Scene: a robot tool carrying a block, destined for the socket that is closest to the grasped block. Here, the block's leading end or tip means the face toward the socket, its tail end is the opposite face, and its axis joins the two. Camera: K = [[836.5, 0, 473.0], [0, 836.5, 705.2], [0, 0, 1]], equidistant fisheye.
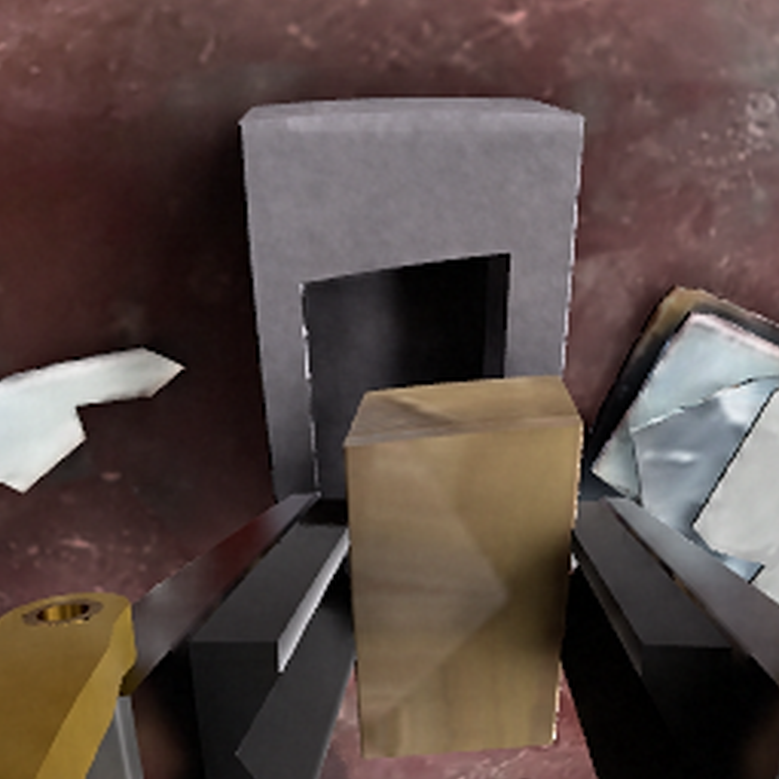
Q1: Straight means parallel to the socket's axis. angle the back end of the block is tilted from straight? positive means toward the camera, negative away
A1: +12°
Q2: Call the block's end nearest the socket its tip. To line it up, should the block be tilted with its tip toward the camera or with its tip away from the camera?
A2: Tilt it 12° with its tip toward the camera.
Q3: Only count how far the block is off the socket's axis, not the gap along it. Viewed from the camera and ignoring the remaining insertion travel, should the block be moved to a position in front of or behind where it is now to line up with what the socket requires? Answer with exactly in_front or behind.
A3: in_front
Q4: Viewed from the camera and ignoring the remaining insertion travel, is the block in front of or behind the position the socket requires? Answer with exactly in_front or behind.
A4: behind
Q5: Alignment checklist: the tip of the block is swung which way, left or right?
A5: right
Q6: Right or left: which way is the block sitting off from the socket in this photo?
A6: right
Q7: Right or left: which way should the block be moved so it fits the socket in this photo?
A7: left
